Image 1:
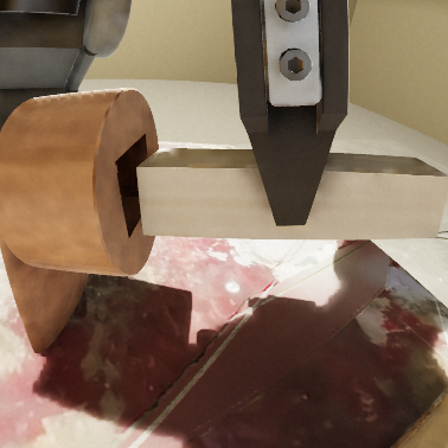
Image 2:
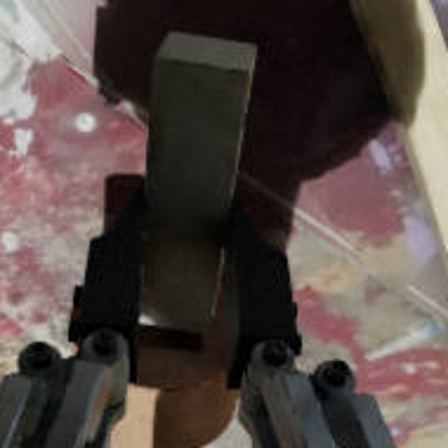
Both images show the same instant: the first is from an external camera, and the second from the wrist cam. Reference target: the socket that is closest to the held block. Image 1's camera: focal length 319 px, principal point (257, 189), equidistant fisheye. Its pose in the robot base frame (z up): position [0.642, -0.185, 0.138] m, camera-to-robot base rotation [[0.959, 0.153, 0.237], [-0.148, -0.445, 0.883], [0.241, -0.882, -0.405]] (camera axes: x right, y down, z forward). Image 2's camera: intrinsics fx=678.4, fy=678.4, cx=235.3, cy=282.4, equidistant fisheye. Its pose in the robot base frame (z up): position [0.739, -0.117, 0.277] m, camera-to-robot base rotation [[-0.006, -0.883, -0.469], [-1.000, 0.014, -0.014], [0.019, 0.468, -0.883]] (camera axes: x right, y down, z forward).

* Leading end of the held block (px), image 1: (151, 188)
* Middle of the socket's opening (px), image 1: (136, 182)
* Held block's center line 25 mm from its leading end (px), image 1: (237, 190)
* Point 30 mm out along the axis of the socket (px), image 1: (233, 182)
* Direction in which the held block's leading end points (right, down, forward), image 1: [-1.00, -0.02, -0.03]
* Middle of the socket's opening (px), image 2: (160, 320)
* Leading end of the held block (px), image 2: (178, 308)
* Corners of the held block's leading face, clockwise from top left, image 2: (148, 283), (217, 295), (209, 335), (135, 322)
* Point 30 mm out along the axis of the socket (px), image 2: (165, 245)
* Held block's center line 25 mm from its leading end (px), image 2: (184, 244)
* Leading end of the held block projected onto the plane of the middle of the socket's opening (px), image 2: (176, 323)
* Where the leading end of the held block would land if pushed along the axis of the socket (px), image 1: (131, 188)
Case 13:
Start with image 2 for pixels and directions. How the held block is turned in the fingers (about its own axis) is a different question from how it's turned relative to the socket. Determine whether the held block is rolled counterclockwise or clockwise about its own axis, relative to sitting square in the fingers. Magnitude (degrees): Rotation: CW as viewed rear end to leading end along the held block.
Clockwise, 9°
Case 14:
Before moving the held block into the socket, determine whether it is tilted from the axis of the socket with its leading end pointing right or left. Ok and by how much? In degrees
Left, 1°
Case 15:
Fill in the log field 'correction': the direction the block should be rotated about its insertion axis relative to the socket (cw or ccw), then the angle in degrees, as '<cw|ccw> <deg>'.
ccw 6
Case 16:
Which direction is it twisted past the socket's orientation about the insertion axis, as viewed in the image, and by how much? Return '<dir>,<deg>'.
clockwise,6
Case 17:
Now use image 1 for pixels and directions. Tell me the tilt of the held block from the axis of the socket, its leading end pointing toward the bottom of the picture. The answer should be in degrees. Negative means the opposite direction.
-1
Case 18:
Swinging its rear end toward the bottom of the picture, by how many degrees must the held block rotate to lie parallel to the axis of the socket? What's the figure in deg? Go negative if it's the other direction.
-1
